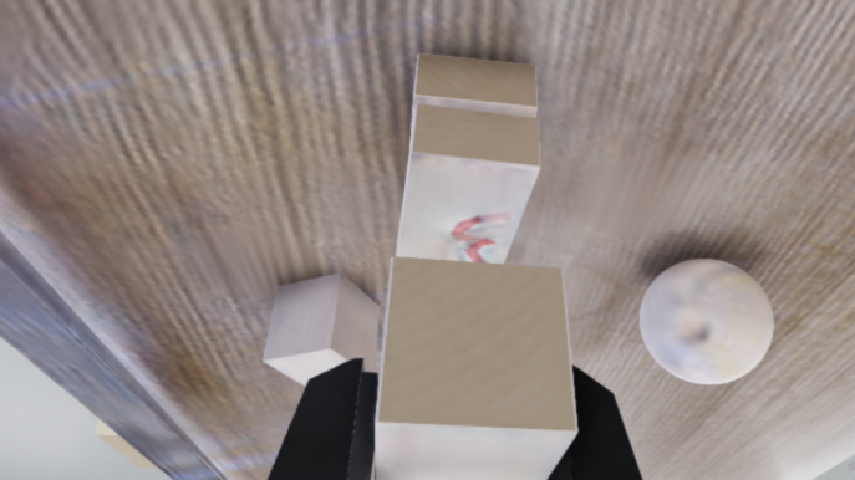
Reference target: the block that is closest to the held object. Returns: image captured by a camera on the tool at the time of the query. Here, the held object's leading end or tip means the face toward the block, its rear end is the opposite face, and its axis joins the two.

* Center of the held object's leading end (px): (460, 342)
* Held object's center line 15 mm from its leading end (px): (458, 414)
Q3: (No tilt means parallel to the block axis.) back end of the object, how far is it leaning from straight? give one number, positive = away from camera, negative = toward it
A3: -1.9°
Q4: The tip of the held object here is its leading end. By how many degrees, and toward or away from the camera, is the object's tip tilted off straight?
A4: 1.9 degrees, away from the camera.
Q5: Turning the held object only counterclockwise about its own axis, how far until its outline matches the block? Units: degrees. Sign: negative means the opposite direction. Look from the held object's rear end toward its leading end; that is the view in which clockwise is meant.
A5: -1.8
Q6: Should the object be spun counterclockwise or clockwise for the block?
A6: Clockwise
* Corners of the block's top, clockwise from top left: (405, 154), (537, 169), (492, 296), (392, 286)
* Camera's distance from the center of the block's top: 17.3 cm
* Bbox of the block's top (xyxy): [392, 154, 537, 296]
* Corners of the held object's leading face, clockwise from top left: (390, 254), (563, 266), (508, 403), (385, 397)
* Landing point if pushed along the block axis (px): (465, 199)
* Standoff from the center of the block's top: 36.6 mm
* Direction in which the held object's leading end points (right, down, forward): [0.00, -0.79, 0.61]
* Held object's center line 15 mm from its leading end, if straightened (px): (457, 415)
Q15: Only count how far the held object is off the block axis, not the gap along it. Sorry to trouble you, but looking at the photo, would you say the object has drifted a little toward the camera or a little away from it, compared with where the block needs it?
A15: toward
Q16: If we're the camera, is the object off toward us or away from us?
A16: toward us
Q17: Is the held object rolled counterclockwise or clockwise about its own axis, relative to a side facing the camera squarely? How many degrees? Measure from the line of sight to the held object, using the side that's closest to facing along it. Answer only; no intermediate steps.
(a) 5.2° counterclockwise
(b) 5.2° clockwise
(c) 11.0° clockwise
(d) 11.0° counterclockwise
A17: b
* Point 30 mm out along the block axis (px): (450, 344)
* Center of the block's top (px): (455, 235)
